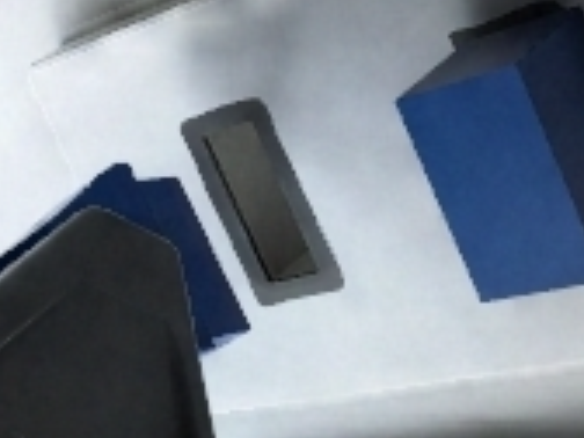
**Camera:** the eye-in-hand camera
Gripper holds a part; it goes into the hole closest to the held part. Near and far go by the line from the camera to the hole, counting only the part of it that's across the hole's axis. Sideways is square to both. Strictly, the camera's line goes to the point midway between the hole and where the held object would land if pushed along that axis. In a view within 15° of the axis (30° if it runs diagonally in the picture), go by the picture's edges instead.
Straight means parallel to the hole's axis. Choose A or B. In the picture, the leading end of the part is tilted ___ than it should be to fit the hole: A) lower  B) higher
A

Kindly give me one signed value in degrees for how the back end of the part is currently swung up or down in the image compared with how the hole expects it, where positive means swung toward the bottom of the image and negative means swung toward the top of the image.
-17°

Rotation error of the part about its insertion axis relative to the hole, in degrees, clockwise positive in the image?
-16

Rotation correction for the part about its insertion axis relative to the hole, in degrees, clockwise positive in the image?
+16
